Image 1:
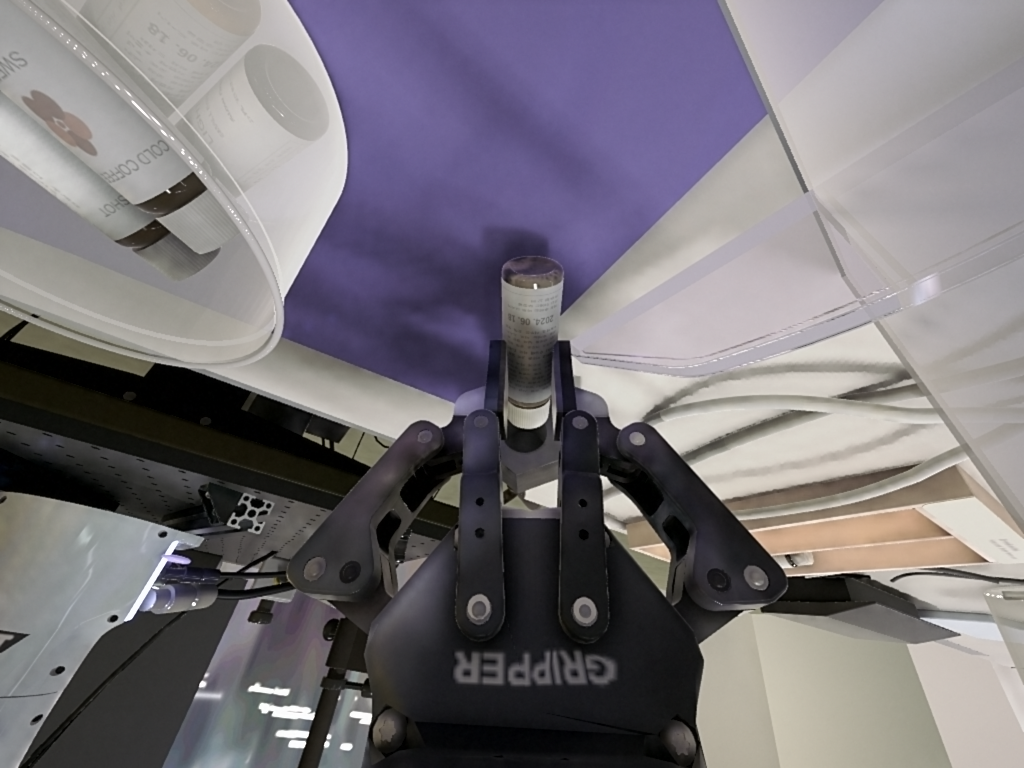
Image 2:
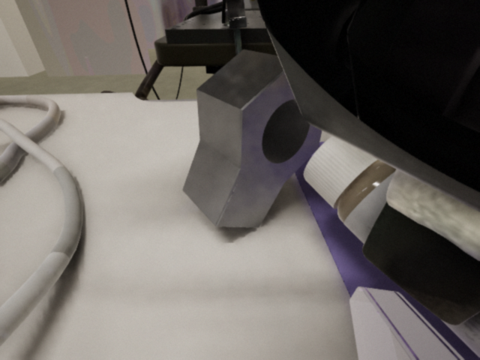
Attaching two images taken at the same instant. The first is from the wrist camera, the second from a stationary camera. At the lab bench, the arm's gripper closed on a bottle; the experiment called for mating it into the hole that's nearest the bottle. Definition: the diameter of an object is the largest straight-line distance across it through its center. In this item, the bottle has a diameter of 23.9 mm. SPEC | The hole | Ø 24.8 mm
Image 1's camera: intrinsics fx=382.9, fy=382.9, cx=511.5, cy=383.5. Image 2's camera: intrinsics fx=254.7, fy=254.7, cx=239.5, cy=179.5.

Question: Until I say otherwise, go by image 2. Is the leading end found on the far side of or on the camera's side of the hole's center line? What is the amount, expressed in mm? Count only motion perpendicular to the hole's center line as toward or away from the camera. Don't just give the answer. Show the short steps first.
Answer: Image 2: leading end at (327, 154), hole at (287, 133)
Image 1: leading end at (527, 414), hole at (524, 432)
Let g be the gap along the axis, d the offset away from image 2's camera, and s the offset downward in image 2
s ≈ 0.9 mm
In image 2 it looks 14.4 mm out along the axis: 0.79 g + 0.62 d = 14.4
In image 1 it looks 1.8 mm across the axis (right is positive): -0.76 d + 0.65 s = 1.8
Solving: g = 19.5 mm, d = -1.6 mm
Answer: 1.6 mm to the camera's side
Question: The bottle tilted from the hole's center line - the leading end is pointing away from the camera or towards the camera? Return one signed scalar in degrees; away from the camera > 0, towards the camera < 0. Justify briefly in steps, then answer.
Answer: If it were straight, the bottle would be seen about 61° from end-on
It's seen about 71° from end-on
Its back end leans 71 - 61 = 10° away from the camera, so its leading end points towards the camera
Answer: -10
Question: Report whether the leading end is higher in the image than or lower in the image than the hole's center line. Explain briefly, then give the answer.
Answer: Leading end at (327, 154), hole at (287, 133)
Gap along the axis ≈ 19.7 mm
Pushed straight in, it lands at (283, 134)
Its miss has a component of 2.5 px down in the image
Scale that way ≈ 2.76 px/mm
Offset = 2.5 / 2.76 = 0.9 mm
Answer: lower
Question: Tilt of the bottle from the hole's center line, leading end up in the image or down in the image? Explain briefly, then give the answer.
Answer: Leading end at (327, 154)
10 mm back along its center line: (351, 175)
If it were straight, that would be at (355, 168)
The difference has a component of 8.4 px down in the image
At about 3.46 px/mm, that's 8.4 / 3.46 = 2.4 mm
Its back end leans asin(2.4 / 10) = 14° that way, so its leading end points up in the image
Answer: up
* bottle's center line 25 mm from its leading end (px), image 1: (528, 375)
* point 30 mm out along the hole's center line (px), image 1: (523, 403)
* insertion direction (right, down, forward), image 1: [0.04, 0.56, 0.82]
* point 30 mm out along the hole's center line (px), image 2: (360, 166)
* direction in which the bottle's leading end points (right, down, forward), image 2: [-0.57, -0.67, 0.48]
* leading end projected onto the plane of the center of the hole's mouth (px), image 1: (527, 432)
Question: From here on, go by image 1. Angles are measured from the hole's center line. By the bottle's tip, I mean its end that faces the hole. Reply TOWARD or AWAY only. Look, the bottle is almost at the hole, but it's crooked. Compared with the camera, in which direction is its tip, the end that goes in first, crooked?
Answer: TOWARD
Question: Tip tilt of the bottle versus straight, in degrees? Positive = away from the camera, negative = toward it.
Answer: -16°
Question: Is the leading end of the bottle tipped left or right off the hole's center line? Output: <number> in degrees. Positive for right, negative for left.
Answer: -2
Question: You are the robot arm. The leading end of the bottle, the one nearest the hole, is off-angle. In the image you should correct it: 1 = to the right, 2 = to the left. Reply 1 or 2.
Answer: 1
